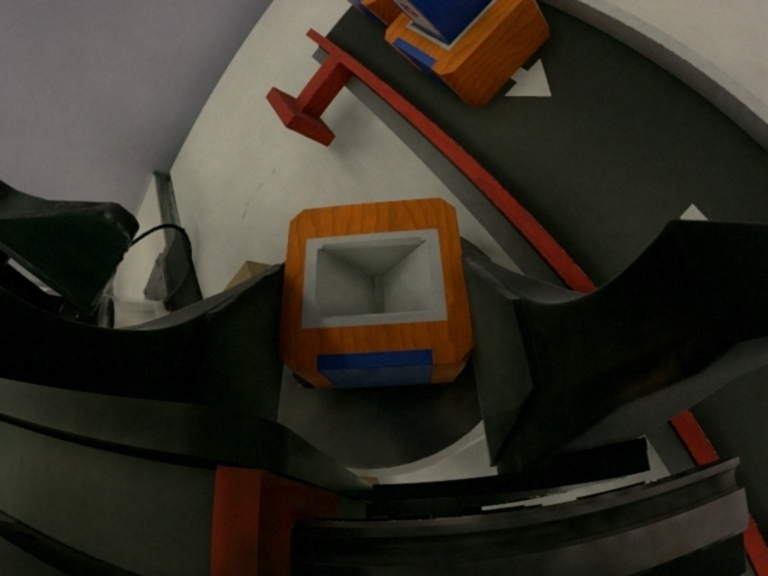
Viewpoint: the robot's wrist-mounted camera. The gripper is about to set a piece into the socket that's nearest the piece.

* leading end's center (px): [381, 311]
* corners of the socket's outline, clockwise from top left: [315, 267], [443, 262], [444, 390], [290, 386]

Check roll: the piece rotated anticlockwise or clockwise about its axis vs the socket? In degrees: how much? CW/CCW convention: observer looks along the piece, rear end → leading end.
5 degrees anticlockwise

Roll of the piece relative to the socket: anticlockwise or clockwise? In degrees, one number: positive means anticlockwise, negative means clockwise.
5

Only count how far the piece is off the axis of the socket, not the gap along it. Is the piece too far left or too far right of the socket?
right

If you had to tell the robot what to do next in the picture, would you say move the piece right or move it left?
I'd say move it left.
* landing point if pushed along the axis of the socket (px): [385, 324]
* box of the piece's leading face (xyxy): [305, 240, 464, 388]
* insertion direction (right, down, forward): [0.16, 0.59, 0.79]
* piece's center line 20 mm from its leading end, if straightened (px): [372, 281]

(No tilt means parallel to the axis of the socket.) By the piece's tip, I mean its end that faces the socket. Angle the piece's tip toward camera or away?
toward

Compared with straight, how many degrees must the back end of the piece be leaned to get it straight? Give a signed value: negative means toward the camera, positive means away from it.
+12°
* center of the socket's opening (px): [371, 321]

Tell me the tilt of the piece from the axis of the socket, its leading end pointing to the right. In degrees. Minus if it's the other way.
0
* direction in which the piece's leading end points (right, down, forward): [0.09, 0.41, 0.91]

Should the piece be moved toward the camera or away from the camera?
away from the camera
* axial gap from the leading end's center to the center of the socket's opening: 10.6 mm
